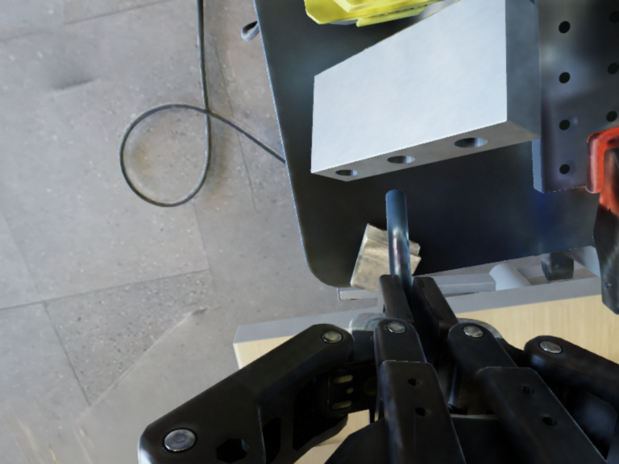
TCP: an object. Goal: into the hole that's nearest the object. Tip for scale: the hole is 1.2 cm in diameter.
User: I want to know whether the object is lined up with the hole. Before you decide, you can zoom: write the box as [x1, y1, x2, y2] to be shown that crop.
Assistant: [340, 100, 510, 270]
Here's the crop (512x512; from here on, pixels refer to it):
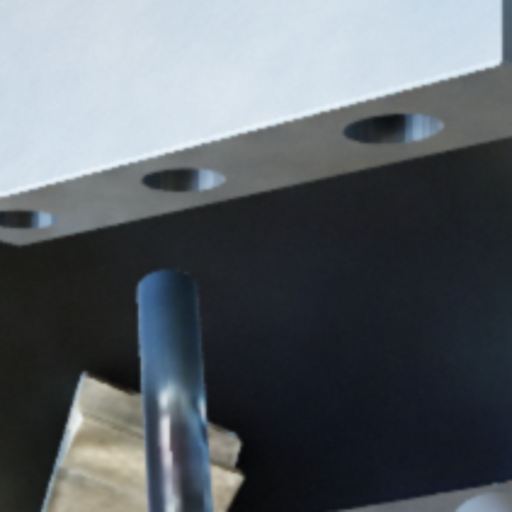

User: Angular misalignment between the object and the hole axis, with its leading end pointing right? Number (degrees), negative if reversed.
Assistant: -3

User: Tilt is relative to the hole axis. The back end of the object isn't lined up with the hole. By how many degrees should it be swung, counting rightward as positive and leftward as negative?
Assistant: -3°

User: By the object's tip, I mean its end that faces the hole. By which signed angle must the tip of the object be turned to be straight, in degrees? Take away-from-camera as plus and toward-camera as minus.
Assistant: -25°

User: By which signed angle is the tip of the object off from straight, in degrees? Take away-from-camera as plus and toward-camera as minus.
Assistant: +25°

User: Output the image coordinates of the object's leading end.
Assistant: [166, 286]

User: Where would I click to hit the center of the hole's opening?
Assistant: [183, 180]

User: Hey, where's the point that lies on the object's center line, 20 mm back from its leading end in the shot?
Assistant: [173, 404]

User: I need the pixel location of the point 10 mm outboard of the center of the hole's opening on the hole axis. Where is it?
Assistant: [182, 247]

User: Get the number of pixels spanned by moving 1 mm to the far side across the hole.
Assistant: 1.9
